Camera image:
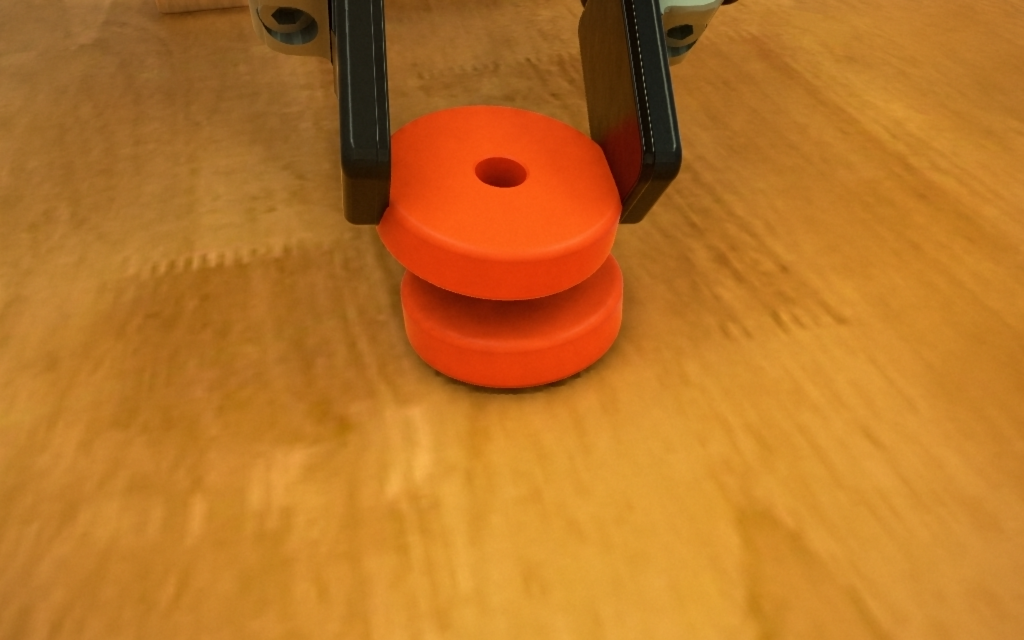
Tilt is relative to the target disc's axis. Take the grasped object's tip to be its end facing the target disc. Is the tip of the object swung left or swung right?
It's swung left.
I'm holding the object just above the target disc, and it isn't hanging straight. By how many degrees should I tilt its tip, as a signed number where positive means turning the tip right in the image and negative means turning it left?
8°
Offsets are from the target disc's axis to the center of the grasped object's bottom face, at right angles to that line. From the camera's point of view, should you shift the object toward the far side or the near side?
The far side
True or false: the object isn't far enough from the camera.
True
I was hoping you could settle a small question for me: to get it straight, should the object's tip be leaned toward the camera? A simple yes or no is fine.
Yes
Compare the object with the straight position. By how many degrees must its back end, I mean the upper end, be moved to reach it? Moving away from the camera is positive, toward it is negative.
+8°
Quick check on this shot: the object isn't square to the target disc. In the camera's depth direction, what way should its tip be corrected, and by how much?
Toward the camera, 8°
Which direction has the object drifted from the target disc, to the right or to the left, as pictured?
It has drifted to the left.
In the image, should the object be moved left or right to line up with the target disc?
Right
